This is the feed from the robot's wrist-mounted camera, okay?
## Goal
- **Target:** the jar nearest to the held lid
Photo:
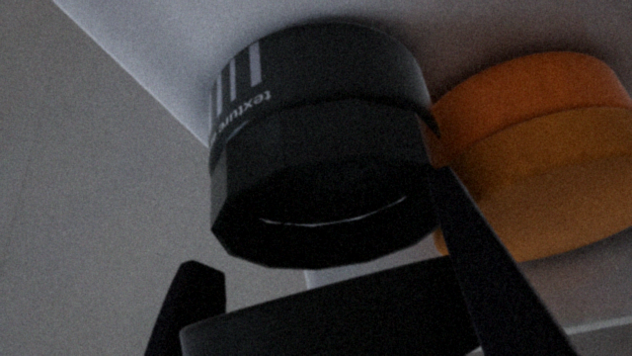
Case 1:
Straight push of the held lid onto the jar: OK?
No. Swing the held lid's rear end 7.0° left and 16.4° to the near side, pivoting on its leading end. Shift the held lid 6 mm right and 4 mm to the near side. Then push it straight on.

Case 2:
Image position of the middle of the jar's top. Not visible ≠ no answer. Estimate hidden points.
(335, 225)

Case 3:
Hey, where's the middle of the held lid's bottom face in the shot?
(323, 291)

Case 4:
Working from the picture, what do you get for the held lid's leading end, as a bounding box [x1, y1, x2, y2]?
[178, 252, 462, 328]

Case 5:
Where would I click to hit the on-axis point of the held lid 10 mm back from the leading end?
(333, 330)

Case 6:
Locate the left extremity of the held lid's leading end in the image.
(186, 328)

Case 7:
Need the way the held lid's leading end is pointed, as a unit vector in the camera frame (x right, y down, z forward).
[-0.25, -0.93, 0.26]

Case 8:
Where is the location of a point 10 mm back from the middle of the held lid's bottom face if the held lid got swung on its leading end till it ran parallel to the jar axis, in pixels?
(328, 330)

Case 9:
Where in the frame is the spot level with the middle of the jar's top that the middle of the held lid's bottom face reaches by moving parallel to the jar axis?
(315, 233)
